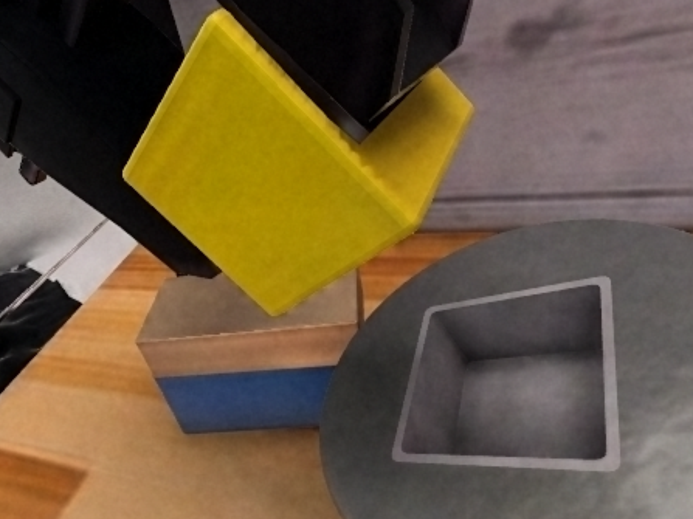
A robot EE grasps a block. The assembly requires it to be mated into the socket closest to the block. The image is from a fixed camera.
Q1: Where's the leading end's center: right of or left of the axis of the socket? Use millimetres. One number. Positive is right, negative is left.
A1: -2
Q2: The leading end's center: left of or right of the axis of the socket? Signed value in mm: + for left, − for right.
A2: +2
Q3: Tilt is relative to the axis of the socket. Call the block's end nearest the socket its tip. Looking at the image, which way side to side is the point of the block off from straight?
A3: Right
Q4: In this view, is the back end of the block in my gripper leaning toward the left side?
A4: Yes
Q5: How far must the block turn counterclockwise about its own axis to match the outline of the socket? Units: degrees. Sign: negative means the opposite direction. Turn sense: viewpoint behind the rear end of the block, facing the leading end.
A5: 0
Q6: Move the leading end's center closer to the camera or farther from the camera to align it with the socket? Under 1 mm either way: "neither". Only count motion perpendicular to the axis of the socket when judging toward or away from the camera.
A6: neither
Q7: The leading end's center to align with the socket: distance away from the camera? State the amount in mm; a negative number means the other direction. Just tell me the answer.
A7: 0
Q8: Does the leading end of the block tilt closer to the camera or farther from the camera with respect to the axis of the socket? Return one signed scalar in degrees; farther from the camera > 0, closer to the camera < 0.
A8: -15
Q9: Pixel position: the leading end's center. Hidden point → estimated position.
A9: [373, 217]
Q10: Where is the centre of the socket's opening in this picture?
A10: [498, 369]
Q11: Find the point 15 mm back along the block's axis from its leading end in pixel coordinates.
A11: [296, 139]
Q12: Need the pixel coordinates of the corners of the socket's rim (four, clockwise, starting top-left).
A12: [431, 312], [600, 283], [606, 460], [399, 453]
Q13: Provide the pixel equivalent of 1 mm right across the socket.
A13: 6.2
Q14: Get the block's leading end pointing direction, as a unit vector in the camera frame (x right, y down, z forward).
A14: [0.72, 0.68, 0.15]
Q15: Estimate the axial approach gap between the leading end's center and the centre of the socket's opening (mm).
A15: 37
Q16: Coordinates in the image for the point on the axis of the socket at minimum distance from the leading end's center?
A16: [387, 207]
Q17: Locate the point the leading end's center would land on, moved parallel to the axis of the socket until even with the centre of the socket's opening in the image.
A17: [487, 376]
